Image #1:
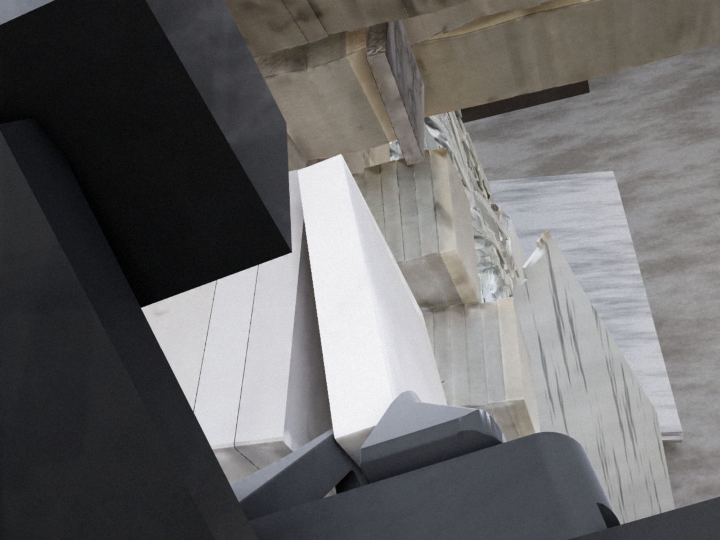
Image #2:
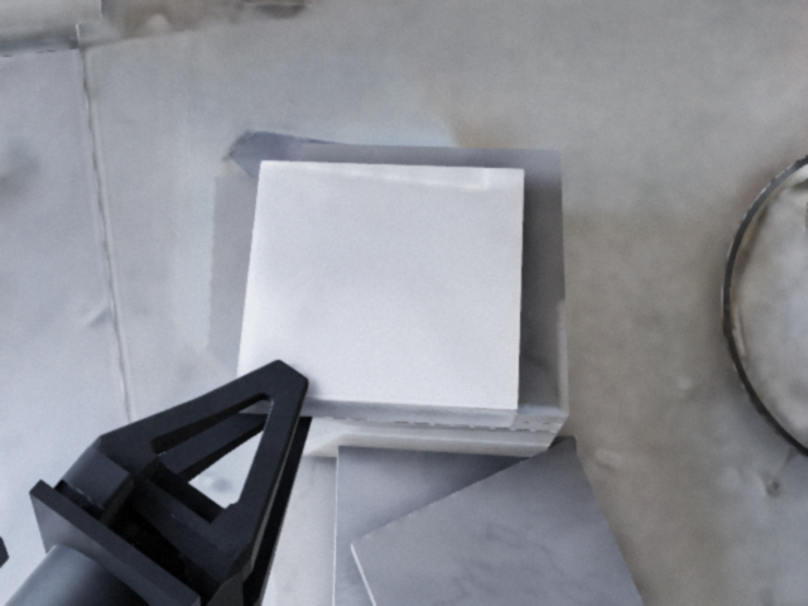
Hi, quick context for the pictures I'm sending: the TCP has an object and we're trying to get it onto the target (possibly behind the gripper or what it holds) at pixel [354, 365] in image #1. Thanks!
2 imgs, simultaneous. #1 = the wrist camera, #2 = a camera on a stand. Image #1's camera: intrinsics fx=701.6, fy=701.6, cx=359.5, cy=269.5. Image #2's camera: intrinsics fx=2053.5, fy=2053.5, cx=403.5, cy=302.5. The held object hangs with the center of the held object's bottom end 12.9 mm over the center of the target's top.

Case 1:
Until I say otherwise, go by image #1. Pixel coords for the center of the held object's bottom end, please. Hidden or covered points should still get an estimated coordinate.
(370, 364)
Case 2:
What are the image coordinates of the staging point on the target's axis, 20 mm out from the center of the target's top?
(407, 357)
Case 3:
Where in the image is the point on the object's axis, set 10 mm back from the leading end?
(399, 354)
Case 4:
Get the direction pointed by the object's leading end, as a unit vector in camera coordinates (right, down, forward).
[-0.93, 0.33, 0.16]
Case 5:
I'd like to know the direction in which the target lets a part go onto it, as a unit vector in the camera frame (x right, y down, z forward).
[-0.94, 0.18, 0.28]
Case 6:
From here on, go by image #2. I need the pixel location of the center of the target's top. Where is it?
(433, 277)
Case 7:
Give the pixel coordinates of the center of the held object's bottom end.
(382, 297)
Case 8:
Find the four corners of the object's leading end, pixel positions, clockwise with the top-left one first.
(254, 173), (519, 189), (516, 427), (236, 412)
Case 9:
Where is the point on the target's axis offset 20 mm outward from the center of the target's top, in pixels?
(436, 262)
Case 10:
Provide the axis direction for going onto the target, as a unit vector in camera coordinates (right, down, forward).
[-0.05, 0.25, 0.97]
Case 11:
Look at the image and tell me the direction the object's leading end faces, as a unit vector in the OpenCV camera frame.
[-0.06, 0.44, 0.90]
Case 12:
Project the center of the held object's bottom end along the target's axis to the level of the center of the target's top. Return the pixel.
(380, 305)
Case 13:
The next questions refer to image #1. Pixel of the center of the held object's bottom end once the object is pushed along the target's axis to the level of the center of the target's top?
(333, 370)
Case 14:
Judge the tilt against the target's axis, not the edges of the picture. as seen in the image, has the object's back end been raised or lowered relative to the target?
it's been raised.
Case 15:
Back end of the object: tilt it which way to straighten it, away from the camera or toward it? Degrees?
Toward the camera, 6°
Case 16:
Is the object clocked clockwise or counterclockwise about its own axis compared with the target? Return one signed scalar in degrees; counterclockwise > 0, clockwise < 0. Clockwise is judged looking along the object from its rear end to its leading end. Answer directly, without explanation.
-1
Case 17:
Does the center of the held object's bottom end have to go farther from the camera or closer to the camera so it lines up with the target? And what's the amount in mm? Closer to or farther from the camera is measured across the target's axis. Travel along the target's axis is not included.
farther, 22.9 mm
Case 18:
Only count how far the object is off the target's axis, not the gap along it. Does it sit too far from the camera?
No.
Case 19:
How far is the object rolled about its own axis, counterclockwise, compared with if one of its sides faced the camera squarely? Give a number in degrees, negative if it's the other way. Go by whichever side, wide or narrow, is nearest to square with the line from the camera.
-33
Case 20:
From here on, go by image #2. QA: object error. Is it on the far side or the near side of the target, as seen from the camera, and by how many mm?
Near side, 14.9 mm
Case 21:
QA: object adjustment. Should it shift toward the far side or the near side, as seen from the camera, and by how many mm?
Far side, 14.9 mm
